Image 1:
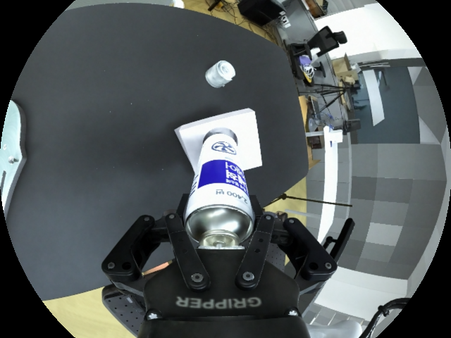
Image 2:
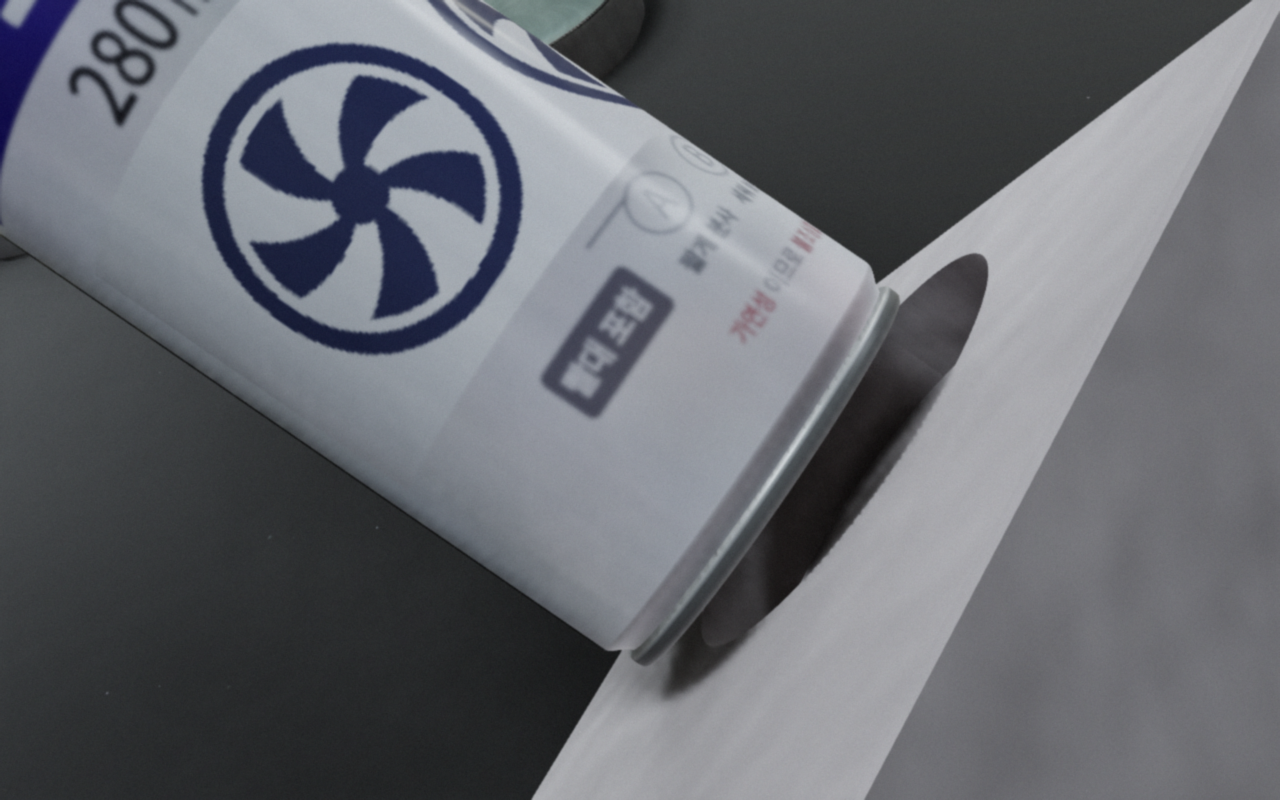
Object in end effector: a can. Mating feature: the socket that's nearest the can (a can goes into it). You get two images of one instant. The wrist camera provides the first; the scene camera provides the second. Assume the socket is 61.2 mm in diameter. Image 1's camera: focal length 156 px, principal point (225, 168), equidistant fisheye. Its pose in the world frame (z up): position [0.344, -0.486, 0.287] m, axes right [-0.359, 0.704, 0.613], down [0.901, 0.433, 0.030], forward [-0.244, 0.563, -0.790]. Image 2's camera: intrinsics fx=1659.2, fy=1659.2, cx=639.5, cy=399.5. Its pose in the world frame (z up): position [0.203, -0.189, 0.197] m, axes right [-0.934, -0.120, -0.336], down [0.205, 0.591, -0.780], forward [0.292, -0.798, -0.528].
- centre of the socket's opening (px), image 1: (220, 143)
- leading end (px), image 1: (219, 149)
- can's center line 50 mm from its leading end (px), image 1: (219, 163)
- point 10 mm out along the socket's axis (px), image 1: (221, 146)
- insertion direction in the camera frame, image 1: [-0.13, -0.51, 0.85]
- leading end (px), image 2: (772, 481)
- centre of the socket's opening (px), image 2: (838, 447)
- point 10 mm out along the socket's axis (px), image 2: (775, 403)
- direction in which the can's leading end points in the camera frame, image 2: [0.83, 0.56, -0.01]
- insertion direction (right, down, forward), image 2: [0.82, 0.57, 0.09]
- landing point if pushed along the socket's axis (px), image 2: (799, 500)
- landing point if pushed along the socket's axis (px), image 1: (219, 148)
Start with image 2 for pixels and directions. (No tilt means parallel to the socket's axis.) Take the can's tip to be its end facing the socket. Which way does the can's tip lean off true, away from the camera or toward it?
Toward
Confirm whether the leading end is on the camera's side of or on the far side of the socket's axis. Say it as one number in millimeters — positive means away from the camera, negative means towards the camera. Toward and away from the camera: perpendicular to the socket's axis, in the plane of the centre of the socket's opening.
0
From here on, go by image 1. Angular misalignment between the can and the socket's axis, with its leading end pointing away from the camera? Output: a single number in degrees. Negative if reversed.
1.8
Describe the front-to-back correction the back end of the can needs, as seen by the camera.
Leaning away from the camera
